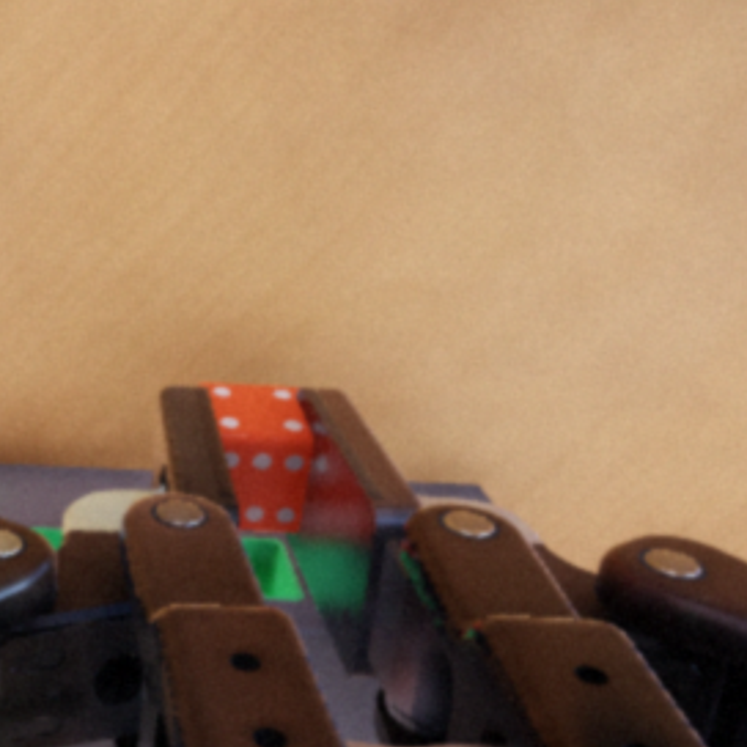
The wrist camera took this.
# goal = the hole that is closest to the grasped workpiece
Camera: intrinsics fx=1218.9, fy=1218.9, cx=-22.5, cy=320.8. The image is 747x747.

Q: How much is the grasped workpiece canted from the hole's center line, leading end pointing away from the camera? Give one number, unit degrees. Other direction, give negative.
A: 7
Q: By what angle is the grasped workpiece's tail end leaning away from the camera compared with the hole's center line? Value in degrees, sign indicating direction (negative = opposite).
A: -7
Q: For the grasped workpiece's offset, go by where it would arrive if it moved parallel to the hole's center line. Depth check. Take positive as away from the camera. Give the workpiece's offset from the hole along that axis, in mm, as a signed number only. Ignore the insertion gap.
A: -4.5
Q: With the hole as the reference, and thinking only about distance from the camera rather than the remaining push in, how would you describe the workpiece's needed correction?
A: Further from the camera
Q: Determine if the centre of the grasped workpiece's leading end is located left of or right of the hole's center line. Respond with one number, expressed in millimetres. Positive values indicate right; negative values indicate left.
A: 0.4
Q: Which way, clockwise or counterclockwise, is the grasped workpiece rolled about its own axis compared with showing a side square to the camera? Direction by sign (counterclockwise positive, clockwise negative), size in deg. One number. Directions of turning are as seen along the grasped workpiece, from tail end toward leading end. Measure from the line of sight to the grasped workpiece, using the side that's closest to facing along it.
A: 12
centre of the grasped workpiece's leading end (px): [243, 502]
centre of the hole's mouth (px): [233, 565]
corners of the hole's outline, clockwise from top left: [172, 536], [277, 541], [299, 597], [185, 592]
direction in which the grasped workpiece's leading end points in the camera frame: [-0.02, 0.90, 0.44]
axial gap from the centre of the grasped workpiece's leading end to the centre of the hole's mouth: 12.6 mm
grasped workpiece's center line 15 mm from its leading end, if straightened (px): [254, 403]
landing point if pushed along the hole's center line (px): [234, 582]
